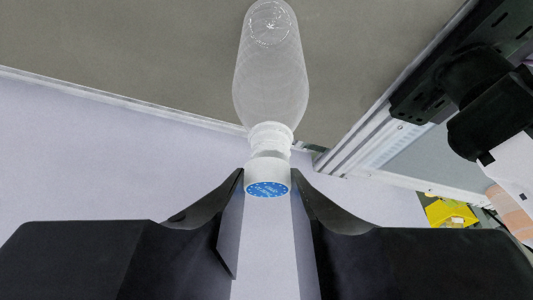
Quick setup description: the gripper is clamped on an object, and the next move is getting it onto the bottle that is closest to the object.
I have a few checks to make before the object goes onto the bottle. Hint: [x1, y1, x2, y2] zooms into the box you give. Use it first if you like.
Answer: [220, 130, 320, 230]
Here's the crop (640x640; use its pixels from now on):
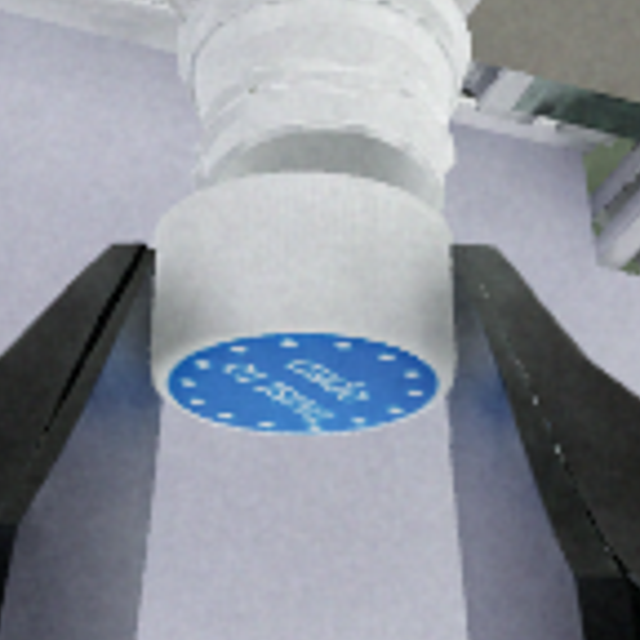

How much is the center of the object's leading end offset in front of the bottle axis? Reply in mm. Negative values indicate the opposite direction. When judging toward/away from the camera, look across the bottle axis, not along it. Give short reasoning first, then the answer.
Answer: Leading end at (303, 244), bottle at (323, 200)
Gap along the axis ≈ 3.6 mm
Pushed straight on, it lands at (303, 216)
Its miss has a component of 15.7 px away from the viewer
Scale that way ≈ 5.76 px/mm
Offset = 15.7 / 5.76 = 2.7 mm
Final answer: -2.7

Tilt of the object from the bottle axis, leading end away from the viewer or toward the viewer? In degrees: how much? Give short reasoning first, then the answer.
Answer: If it were straight, the object would be seen about 55° from end-on
It's seen about 63° from end-on
Its tail end leans 63 - 55 = 8° away from the viewer, so its leading end points toward the viewer
Final answer: 8° toward

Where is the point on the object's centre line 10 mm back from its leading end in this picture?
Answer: (302, 335)

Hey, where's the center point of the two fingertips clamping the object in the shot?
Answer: (302, 232)

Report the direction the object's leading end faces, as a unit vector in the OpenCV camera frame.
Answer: [0.01, -0.85, 0.52]

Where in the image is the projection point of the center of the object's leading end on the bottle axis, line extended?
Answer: (323, 229)

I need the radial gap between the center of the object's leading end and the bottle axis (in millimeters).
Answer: 3.4
